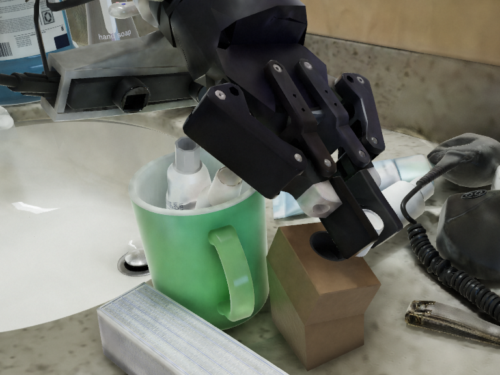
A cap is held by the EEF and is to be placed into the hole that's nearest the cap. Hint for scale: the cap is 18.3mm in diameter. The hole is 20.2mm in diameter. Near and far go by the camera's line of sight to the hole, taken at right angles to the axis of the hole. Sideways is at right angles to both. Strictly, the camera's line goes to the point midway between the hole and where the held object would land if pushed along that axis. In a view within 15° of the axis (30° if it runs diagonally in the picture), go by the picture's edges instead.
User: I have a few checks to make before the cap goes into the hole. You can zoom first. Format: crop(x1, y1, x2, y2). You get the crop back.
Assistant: crop(290, 200, 410, 320)
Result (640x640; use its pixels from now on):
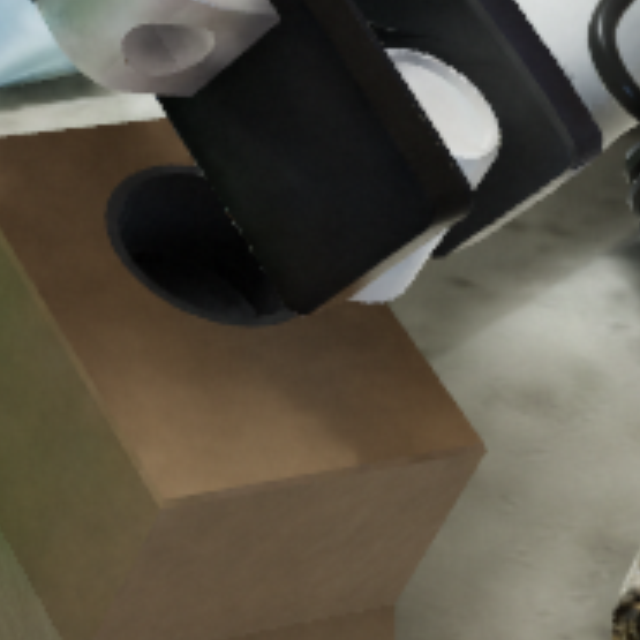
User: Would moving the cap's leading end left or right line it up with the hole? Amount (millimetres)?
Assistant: left, 10 mm
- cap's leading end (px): (329, 235)
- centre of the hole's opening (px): (213, 243)
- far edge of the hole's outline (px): (243, 187)
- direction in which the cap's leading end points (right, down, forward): [-0.41, 0.70, 0.58]
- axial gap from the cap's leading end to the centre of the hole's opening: 6 mm
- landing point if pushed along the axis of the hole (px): (308, 276)
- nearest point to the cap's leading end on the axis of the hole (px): (233, 202)
